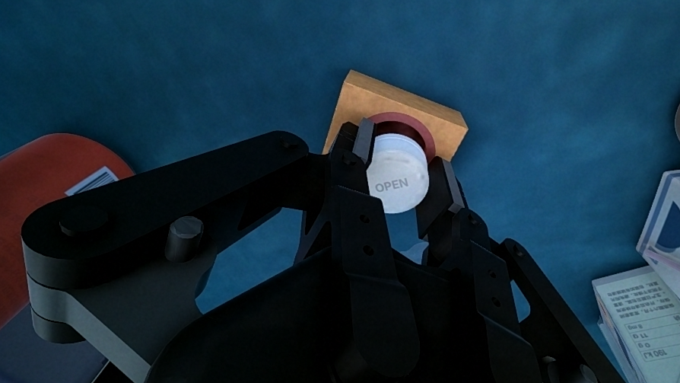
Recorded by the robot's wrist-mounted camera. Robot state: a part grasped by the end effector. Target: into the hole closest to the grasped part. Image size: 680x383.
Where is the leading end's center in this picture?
[391, 165]

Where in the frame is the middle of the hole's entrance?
[391, 153]

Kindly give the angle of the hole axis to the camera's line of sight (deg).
28 degrees

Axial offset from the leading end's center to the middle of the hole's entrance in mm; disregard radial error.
6.0 mm

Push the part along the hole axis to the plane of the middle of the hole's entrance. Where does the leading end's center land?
[391, 159]

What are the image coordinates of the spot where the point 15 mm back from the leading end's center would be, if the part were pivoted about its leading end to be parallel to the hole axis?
[391, 182]

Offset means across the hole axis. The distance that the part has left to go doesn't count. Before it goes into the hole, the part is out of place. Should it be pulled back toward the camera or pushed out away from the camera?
Pulled back
